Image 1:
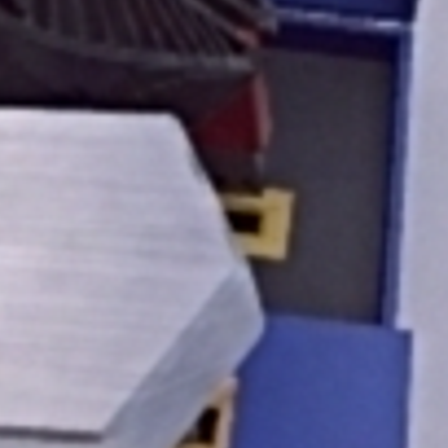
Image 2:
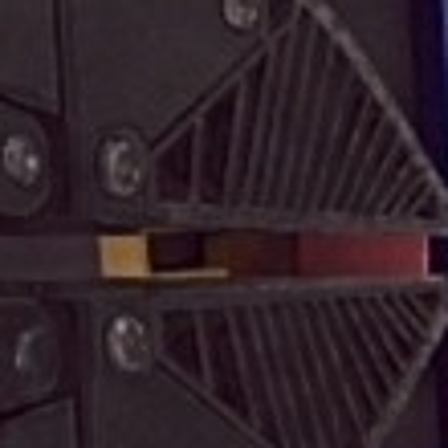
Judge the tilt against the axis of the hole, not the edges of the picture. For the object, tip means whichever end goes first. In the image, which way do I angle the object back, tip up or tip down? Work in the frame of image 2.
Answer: Tip up
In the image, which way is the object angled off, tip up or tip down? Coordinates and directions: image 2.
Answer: Tip down
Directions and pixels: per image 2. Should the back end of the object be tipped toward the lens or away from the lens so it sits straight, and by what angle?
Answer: Away from the lens, 7°
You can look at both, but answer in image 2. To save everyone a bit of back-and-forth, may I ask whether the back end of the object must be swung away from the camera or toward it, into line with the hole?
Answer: Away
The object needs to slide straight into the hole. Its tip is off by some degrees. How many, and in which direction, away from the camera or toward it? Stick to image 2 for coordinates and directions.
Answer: 7 degrees, away from the camera.
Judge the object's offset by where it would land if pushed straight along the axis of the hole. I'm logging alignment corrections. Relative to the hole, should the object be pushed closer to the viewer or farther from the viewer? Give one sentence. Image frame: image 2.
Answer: It should be pushed closer to the viewer.
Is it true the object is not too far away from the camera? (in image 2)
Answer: No
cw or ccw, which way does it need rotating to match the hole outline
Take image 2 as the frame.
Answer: ccw
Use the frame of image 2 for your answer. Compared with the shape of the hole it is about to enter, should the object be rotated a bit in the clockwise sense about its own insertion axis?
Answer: No
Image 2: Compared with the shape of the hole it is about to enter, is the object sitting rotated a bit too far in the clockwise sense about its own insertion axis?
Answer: Yes
